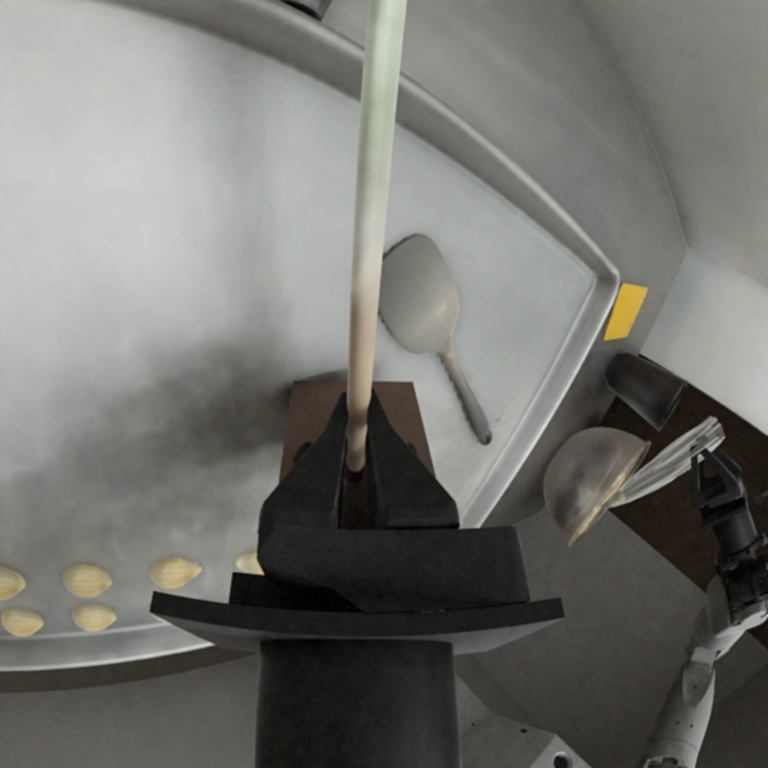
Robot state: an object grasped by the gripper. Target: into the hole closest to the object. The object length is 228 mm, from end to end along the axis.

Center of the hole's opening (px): [356, 461]
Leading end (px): [355, 459]
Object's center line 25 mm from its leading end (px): [357, 424]
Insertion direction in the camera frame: [-0.07, 0.81, 0.58]
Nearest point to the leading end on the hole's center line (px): [356, 459]
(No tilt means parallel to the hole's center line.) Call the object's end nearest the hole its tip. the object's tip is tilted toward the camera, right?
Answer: no
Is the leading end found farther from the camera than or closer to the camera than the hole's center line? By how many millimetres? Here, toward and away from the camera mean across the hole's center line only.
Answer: 0.2 mm farther
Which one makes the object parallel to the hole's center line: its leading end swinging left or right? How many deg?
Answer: 0.3 degrees right
